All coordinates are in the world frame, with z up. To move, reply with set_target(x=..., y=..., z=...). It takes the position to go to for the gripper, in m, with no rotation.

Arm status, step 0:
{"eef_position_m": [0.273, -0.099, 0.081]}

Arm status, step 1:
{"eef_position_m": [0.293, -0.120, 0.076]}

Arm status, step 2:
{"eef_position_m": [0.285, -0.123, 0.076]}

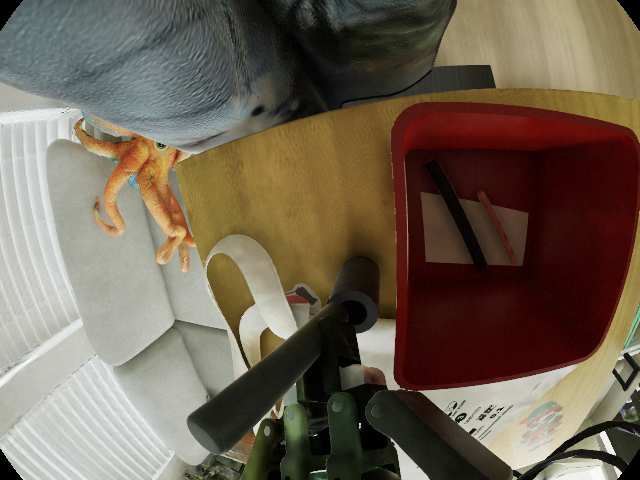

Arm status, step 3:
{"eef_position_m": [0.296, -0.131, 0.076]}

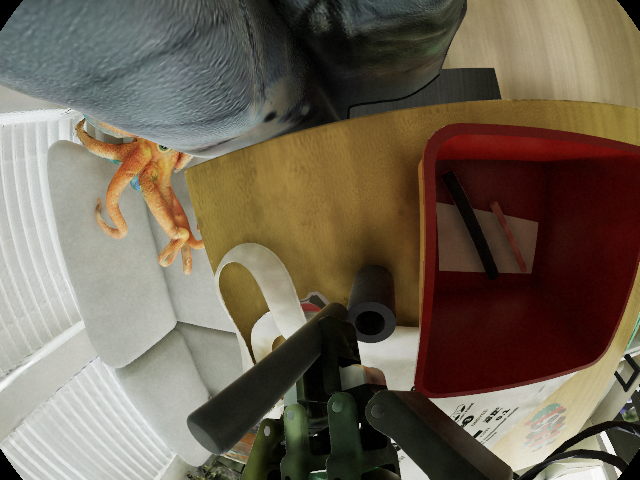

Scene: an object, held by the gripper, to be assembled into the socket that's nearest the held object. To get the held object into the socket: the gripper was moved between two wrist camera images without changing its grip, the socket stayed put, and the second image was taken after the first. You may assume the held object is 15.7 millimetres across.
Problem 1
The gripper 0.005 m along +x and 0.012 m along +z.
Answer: set_target(x=0.301, y=-0.131, z=0.088)
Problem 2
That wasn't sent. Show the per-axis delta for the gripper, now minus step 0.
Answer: [0.023, -0.032, -0.005]
